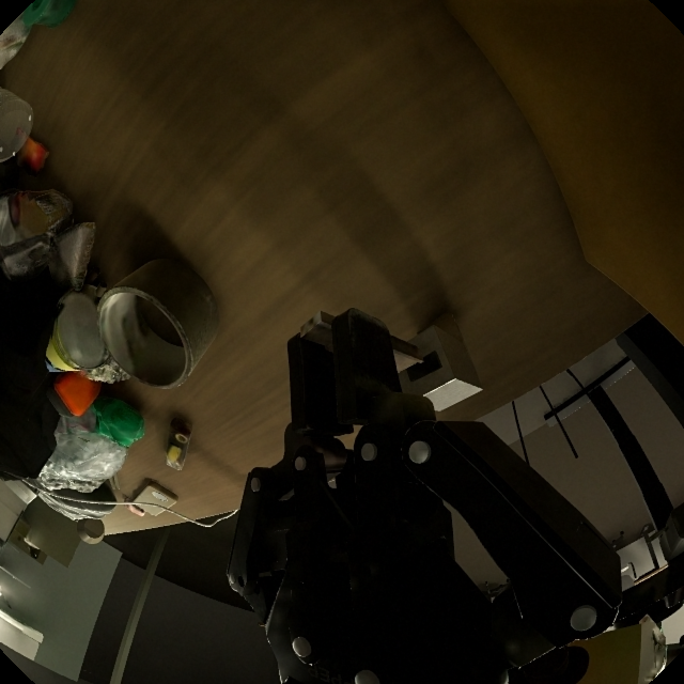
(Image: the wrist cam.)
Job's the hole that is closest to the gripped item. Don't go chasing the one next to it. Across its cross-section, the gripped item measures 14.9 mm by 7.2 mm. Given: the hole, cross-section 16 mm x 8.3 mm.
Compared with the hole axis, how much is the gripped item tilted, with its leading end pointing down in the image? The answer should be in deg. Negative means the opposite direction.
0
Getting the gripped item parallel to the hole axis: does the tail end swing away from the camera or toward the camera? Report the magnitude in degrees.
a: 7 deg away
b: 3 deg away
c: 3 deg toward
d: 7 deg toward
d
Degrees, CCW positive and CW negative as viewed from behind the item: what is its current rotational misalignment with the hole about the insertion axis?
-4°
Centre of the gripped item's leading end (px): (409, 361)
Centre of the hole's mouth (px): (423, 367)
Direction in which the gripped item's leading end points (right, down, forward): [0.75, 0.27, 0.60]
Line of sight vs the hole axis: 31 deg
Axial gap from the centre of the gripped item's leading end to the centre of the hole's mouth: 13.4 mm
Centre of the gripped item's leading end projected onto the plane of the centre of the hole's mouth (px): (423, 366)
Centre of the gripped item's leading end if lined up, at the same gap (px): (409, 361)
